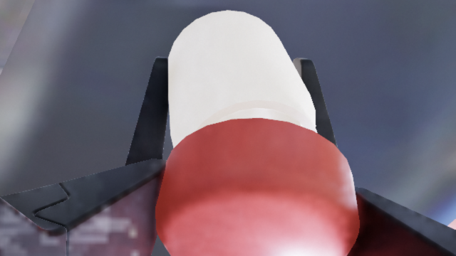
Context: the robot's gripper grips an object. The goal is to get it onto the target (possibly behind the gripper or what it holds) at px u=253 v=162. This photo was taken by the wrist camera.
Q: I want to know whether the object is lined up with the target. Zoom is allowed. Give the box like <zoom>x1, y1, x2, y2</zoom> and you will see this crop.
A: <zoom>130, 6, 380, 256</zoom>
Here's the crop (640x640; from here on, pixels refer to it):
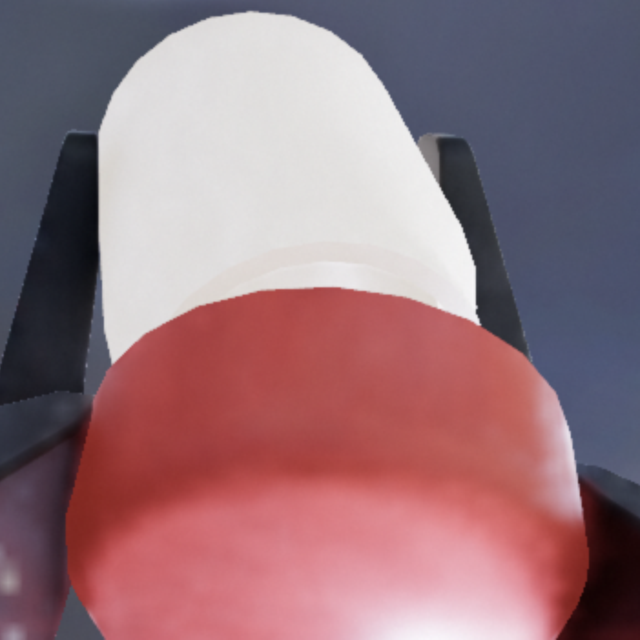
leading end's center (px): (324, 460)
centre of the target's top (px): (316, 400)
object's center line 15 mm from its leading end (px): (317, 611)
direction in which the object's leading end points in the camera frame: [0.08, -0.70, 0.71]
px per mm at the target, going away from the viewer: 8.4
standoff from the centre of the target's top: 9 mm
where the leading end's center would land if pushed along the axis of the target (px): (308, 399)

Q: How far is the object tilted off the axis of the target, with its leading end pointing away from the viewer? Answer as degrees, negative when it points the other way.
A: -10

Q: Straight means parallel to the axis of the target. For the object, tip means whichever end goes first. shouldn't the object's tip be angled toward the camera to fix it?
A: no

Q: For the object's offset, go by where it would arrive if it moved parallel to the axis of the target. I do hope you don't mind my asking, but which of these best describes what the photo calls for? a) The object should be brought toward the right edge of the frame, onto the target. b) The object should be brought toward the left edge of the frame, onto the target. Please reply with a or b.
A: a
